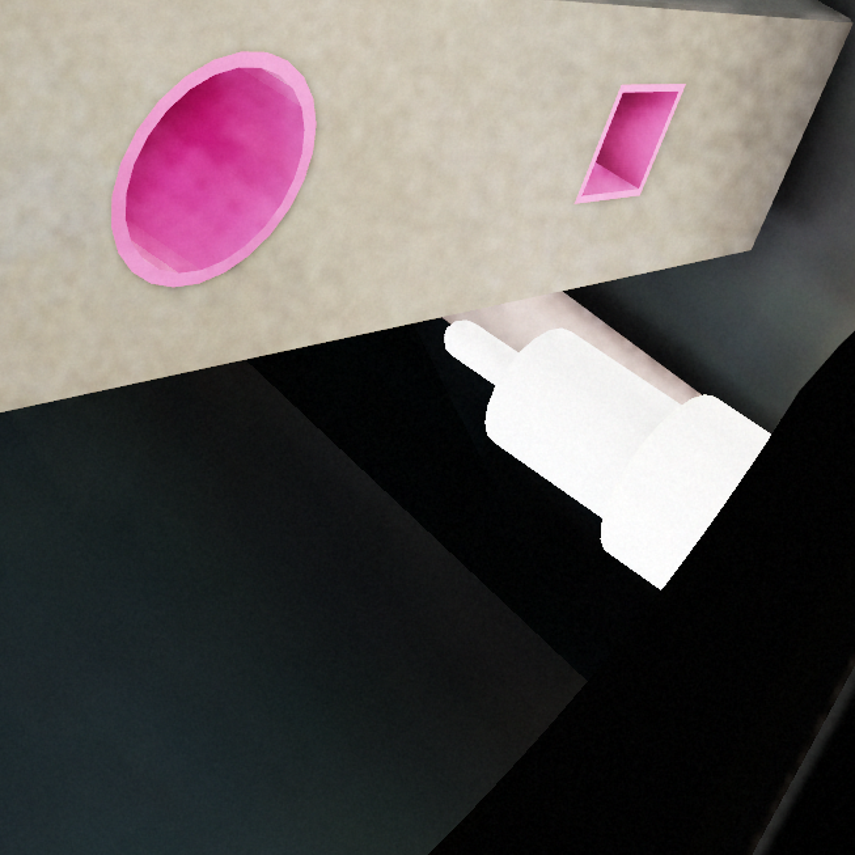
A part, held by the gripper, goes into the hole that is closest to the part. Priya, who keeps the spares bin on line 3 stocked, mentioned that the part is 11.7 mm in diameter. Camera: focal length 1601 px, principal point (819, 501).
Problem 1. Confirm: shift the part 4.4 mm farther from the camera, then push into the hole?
No. That move goes the wrong way. Shift the part 4.4 mm closer to the camera. Then push it straight in.
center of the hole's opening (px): (219, 172)
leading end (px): (449, 330)
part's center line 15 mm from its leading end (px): (625, 450)
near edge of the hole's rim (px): (152, 128)
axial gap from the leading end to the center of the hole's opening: 17.7 mm
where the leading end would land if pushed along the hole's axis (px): (251, 198)
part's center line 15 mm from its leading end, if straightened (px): (629, 449)
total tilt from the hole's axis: 2 degrees
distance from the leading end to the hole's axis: 4.4 mm
